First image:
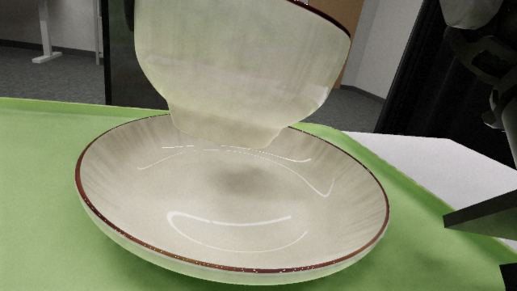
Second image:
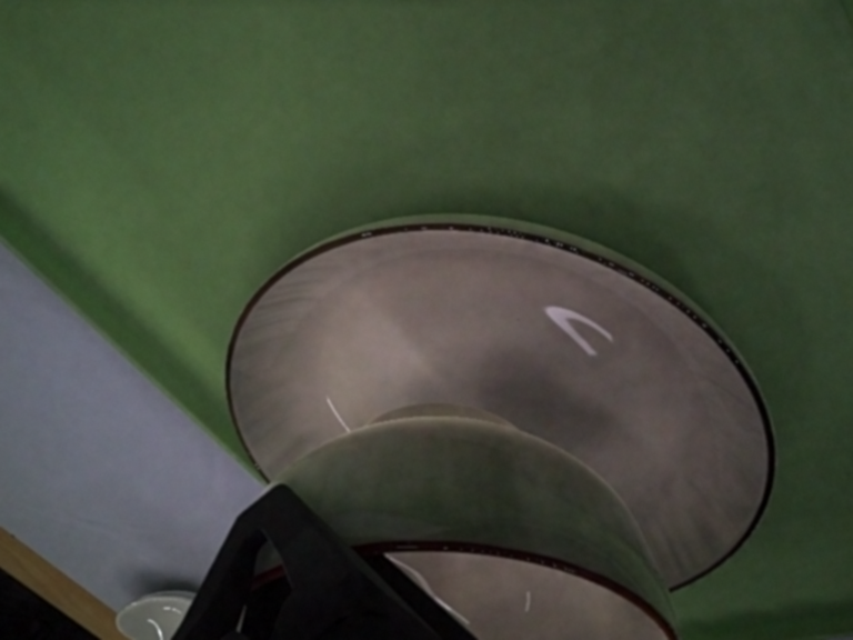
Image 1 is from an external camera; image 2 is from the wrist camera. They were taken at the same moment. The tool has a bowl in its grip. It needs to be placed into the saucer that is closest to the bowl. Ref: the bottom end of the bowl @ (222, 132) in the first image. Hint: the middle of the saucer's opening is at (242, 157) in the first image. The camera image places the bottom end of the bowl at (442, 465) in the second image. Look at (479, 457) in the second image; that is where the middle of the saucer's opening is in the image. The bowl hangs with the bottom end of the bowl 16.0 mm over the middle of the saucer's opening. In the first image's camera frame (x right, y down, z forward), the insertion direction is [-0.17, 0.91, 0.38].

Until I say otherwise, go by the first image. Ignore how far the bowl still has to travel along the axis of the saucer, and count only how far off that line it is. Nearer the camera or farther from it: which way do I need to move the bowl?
Farther from it.

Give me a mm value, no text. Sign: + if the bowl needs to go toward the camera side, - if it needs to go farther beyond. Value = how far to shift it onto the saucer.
-3
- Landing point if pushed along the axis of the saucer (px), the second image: (453, 427)
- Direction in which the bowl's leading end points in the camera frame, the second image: [0.06, -0.65, 0.76]
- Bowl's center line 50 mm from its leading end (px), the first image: (241, 47)
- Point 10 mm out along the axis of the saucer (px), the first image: (245, 143)
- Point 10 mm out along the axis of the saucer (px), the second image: (473, 480)

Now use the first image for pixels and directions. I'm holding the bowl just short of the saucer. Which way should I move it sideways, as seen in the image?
Right.

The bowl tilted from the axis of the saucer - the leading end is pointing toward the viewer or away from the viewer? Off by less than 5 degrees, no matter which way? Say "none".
Toward

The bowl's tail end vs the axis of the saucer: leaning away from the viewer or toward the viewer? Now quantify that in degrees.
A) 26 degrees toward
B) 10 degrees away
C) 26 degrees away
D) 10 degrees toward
B
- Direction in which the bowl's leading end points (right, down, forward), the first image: [-0.24, 0.95, 0.22]
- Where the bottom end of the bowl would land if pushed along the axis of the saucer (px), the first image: (219, 156)
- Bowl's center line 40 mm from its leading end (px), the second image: (435, 583)

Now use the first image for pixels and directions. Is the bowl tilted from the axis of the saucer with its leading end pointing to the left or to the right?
Left

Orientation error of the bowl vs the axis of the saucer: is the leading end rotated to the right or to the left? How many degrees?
Left, 5 degrees

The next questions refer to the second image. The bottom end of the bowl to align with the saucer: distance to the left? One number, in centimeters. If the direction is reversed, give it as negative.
-1.1

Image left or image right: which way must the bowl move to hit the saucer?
Image right

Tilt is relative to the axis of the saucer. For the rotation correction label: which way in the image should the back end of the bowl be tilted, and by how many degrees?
Left, 11°

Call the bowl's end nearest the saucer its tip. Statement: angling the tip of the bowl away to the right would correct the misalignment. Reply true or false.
true
